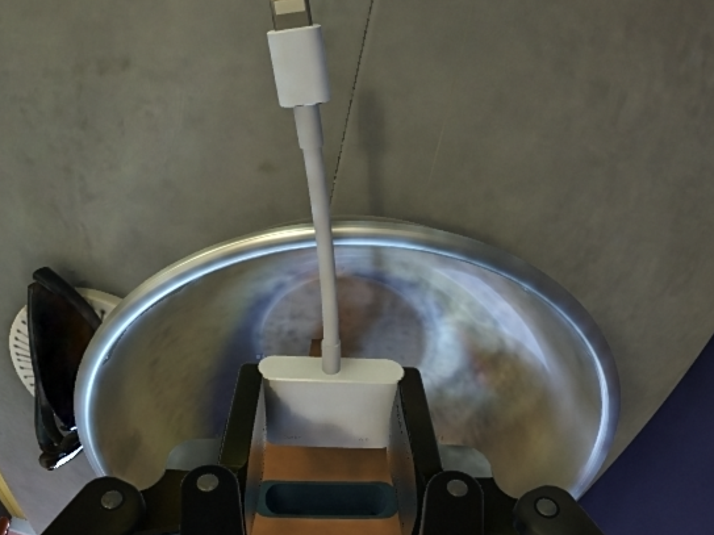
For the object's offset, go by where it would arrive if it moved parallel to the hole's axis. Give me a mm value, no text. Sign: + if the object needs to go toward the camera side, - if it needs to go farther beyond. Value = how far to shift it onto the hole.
5
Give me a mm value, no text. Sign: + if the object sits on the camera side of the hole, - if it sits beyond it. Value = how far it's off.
-5
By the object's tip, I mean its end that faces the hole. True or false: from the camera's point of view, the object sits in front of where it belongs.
False
